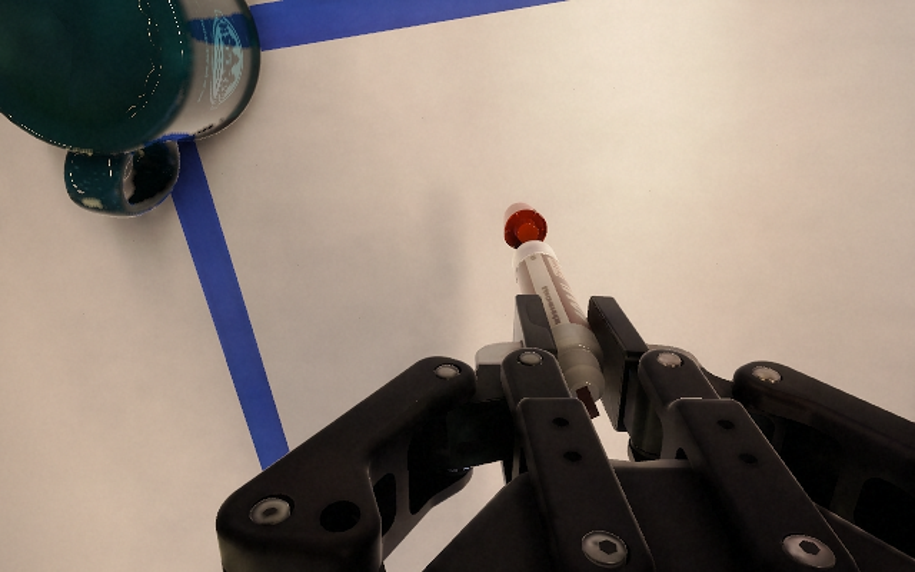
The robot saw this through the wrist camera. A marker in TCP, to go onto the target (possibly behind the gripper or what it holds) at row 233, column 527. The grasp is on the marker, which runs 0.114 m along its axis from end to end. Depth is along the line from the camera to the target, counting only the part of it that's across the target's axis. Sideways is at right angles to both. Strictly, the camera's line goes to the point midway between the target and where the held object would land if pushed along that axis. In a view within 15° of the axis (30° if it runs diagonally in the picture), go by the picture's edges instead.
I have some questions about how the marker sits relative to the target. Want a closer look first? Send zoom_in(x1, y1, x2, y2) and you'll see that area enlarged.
zoom_in(470, 180, 620, 330)
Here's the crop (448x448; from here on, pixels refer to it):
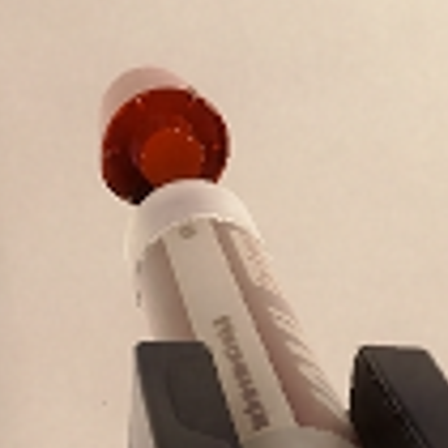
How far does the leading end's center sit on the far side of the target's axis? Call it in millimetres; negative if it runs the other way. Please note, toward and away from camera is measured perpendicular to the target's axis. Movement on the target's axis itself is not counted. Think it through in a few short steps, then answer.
Leading end at (189, 241), target at (171, 160)
Gap along the axis ≈ 8.3 mm
Pushed straight on, it lands at (180, 223)
Its miss has a component of 60.9 px to the far side
Scale that way ≈ 6.77 px/mm
Offset = 60.9 / 6.77 = 9.0 mm
Answer: 9.0
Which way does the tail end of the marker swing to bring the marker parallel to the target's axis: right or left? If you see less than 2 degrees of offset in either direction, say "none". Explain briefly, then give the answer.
Leading end at (189, 241)
50 mm back along its center line: (242, 382)
If it were straight, that would be at (254, 379)
The difference has a component of 11.8 px left
At about 9.15 px/mm, that's 11.8 / 9.15 = 1.3 mm
Its tail end leans asin(1.3 / 50) = 1° that way, so its leading end points right
Answer: none
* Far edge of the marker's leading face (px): (215, 295)
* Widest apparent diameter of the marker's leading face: 131 px
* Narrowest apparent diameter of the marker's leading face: 121 px
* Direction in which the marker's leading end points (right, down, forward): [0.00, -0.35, 0.94]
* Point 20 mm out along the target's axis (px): (191, 200)
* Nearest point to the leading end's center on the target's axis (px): (179, 176)
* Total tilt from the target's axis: 1 degree
